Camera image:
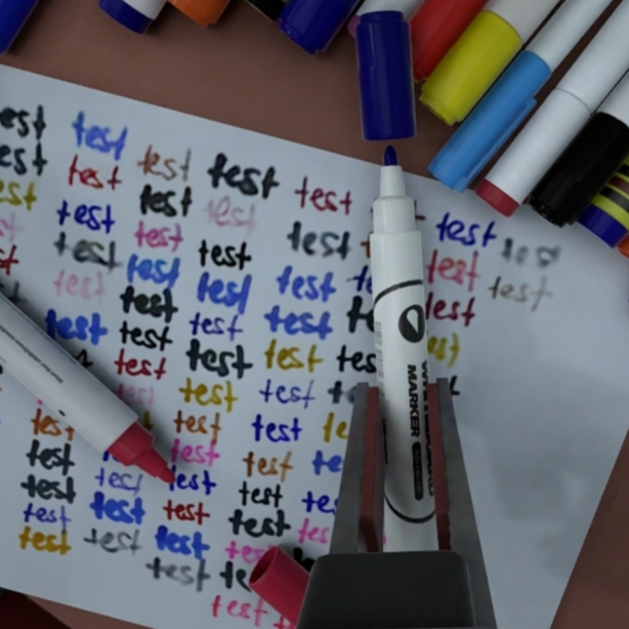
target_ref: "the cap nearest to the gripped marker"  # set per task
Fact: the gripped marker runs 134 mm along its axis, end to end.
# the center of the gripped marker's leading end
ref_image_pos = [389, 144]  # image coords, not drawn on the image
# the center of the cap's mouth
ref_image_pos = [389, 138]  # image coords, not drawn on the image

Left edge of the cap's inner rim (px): [367, 139]
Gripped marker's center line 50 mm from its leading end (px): [398, 307]
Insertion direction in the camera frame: [-0.07, -0.96, -0.27]
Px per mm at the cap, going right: 3.3
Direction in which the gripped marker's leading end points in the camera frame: [-0.06, -1.00, -0.03]
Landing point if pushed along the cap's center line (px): [389, 138]
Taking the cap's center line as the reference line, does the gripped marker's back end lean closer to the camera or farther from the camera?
Closer
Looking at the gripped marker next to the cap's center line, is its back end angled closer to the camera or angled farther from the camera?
Closer
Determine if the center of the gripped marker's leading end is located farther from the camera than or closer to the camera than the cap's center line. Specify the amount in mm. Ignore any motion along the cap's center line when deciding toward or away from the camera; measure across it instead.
Can't tell exactly from this view: somewhere between 4.0 mm closer and 18.0 mm farther. A closer look or another angle would help.
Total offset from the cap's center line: 0.2 mm
